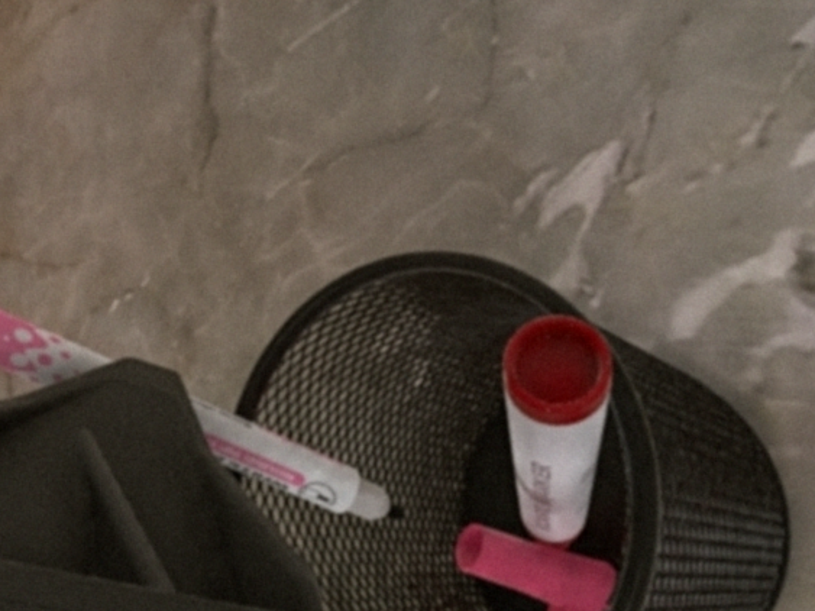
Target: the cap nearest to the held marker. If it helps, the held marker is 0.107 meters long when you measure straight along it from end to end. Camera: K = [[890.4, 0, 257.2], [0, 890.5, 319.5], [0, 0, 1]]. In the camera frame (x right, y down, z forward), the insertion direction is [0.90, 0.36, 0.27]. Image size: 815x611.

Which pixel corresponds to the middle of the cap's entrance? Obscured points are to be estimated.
(469, 547)
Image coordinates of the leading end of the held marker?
(405, 516)
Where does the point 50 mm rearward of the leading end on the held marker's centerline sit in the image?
(202, 427)
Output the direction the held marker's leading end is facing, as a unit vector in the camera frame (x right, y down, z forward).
[0.86, 0.42, 0.28]
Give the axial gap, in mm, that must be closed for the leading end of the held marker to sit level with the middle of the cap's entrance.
17 mm
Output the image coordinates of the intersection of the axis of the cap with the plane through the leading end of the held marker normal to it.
(402, 524)
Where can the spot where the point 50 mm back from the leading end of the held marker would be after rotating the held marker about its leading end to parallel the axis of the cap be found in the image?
(194, 443)
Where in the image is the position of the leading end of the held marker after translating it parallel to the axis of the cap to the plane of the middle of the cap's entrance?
(471, 540)
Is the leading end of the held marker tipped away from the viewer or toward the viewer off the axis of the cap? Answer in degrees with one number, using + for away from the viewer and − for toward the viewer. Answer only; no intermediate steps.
1
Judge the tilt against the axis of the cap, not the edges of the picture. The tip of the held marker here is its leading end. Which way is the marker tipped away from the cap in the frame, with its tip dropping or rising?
dropping
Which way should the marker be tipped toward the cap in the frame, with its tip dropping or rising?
rising
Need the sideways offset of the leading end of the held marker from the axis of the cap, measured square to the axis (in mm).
2 mm
